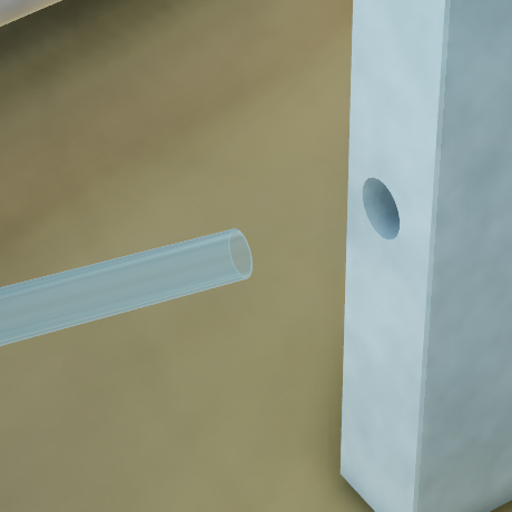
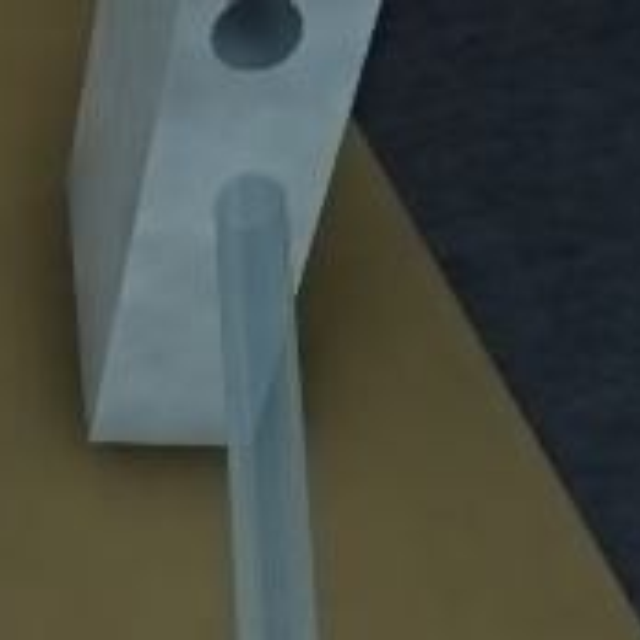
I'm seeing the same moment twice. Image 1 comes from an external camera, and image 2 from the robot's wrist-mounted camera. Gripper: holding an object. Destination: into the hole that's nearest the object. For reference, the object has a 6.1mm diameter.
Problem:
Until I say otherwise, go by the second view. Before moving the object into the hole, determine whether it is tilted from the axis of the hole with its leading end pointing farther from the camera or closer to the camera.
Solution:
farther
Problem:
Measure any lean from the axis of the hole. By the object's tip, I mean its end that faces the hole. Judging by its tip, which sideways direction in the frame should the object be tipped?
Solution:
Left
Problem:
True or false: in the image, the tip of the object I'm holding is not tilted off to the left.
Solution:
True
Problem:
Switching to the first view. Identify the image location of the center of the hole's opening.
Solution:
(380, 208)
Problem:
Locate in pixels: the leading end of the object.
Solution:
(240, 253)
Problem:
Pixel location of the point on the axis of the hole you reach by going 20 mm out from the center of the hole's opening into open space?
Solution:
(239, 262)
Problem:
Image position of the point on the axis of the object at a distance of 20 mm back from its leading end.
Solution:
(79, 295)
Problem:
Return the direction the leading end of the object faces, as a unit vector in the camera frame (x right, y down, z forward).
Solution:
[0.80, -0.21, 0.56]
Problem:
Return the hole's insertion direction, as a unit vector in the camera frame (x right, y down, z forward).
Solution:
[0.78, -0.31, 0.55]
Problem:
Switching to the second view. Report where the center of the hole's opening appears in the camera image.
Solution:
(256, 33)
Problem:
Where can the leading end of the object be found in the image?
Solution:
(250, 201)
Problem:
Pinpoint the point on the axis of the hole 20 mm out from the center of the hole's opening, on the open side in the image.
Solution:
(276, 208)
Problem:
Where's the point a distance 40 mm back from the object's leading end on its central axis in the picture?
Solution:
(272, 555)
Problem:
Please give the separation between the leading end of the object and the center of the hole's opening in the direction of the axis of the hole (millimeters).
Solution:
18.8 mm
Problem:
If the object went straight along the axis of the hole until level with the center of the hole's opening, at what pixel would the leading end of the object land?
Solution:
(233, 37)
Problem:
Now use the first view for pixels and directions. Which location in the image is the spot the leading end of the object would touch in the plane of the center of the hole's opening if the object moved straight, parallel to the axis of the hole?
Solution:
(371, 204)
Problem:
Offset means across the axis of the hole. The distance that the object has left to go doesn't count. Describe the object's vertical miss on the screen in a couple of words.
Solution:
Too far up
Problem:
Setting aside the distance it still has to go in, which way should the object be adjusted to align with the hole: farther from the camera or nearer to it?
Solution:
Nearer
